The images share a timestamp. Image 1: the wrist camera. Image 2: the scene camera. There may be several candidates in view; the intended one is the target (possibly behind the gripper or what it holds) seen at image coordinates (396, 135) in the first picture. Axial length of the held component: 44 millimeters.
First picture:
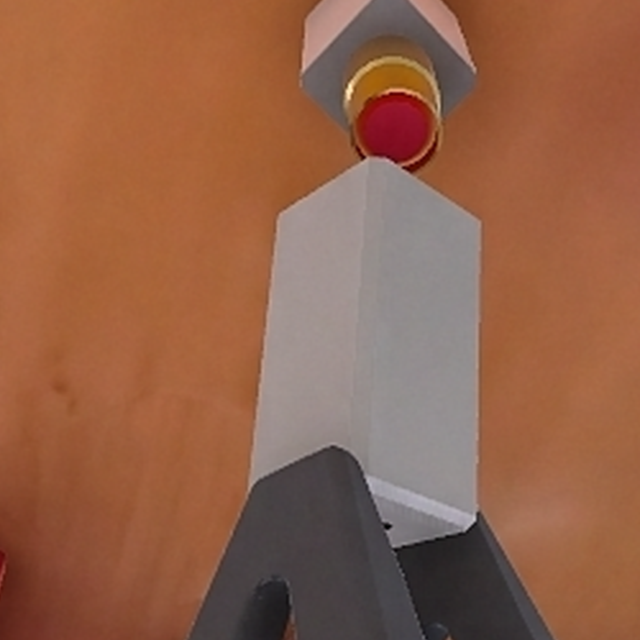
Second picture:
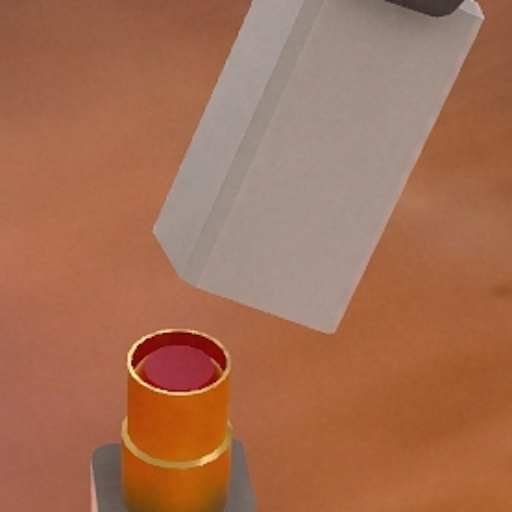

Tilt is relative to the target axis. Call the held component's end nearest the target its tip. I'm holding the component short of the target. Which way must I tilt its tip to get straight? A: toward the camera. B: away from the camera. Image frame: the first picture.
B
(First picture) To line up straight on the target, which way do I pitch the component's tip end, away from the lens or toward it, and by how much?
Away from the lens, 30°
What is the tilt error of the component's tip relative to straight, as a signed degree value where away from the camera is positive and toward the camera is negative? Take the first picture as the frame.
-30°
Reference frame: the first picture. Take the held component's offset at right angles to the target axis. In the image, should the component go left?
No
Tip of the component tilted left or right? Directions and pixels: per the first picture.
Right
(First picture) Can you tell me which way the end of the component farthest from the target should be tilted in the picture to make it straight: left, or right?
Right
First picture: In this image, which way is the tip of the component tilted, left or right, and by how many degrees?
Right, 8 degrees
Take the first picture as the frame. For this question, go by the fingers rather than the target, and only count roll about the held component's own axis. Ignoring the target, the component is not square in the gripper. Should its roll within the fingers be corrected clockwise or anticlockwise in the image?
Clockwise
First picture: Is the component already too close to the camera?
No
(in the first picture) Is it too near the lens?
No
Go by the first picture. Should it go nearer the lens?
Yes
